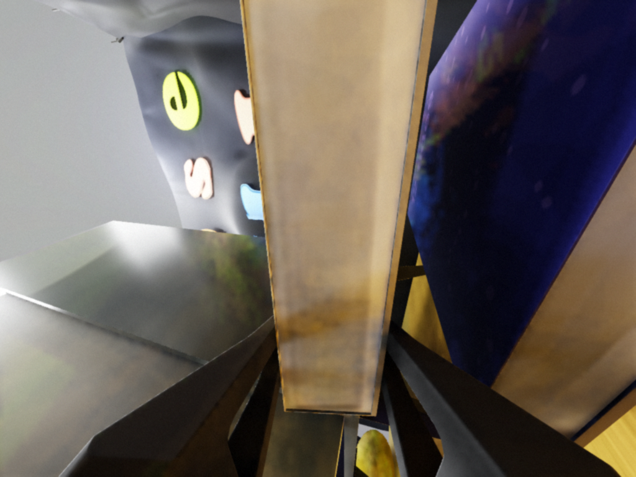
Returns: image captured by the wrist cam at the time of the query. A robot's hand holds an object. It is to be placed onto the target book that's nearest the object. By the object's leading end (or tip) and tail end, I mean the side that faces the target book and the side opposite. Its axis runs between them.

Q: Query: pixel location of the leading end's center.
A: [352, 199]

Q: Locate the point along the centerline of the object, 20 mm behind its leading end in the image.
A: [332, 199]

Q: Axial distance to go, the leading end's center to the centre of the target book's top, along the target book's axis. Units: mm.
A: 69.7 mm

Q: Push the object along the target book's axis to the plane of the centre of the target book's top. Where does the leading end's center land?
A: [432, 201]

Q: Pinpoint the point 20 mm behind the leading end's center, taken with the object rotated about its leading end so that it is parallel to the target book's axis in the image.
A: [332, 198]

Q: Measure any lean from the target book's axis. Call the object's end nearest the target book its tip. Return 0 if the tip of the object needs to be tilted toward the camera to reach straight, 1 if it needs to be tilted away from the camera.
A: 0

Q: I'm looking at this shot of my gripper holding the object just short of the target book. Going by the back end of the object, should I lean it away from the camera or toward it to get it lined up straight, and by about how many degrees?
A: Away from the camera, 15°

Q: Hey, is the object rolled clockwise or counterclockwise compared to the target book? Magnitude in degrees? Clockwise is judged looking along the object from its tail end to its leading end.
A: counterclockwise, 6°

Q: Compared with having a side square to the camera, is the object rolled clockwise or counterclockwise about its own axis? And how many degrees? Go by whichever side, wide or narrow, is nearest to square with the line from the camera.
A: clockwise, 8°

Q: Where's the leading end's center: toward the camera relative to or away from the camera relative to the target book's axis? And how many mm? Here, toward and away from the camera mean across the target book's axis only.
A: Unclear from this view: probably between 4.0 mm toward and 8.0 mm away. A closer look or another angle would help.
